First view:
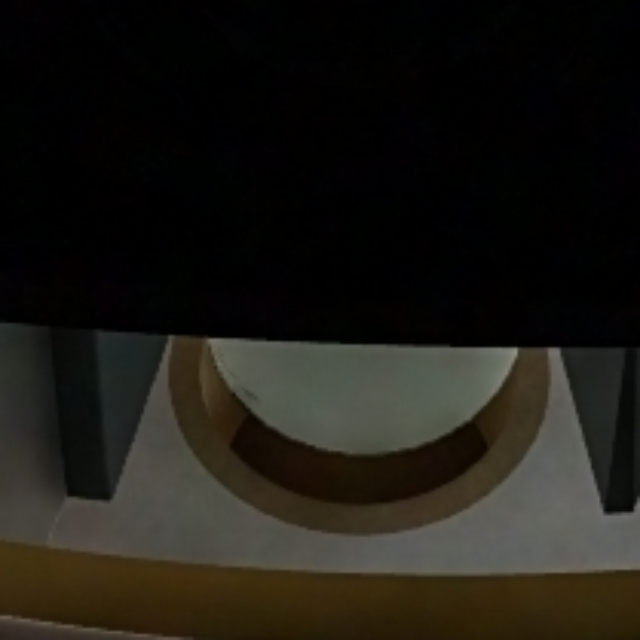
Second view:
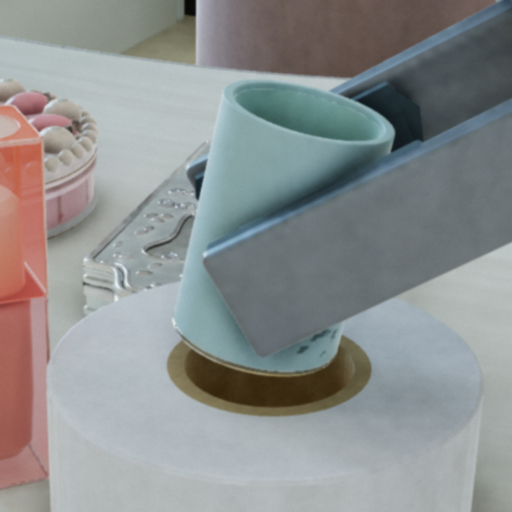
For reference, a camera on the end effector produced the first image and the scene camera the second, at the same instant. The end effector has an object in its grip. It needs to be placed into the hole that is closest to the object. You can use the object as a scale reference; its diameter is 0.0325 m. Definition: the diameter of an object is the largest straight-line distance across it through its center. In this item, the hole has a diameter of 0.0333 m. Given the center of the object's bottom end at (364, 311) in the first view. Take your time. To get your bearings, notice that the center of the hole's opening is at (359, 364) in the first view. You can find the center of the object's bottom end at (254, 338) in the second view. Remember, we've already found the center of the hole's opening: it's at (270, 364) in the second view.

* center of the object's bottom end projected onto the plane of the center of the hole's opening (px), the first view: (363, 339)
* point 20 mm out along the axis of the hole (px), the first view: (359, 256)
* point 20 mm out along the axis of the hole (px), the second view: (273, 273)

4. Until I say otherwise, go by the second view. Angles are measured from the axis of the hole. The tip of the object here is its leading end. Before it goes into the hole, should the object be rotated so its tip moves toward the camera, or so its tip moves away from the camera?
It should be rotated so its tip moves away from the camera.

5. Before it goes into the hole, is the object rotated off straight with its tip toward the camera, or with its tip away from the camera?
It's rotated with its tip toward the camera.

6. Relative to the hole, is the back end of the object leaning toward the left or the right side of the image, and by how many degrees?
Toward the right side, 11 degrees

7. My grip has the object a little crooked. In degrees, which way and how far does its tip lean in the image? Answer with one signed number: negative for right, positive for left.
11°
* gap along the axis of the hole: 6 mm
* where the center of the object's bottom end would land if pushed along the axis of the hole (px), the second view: (253, 364)
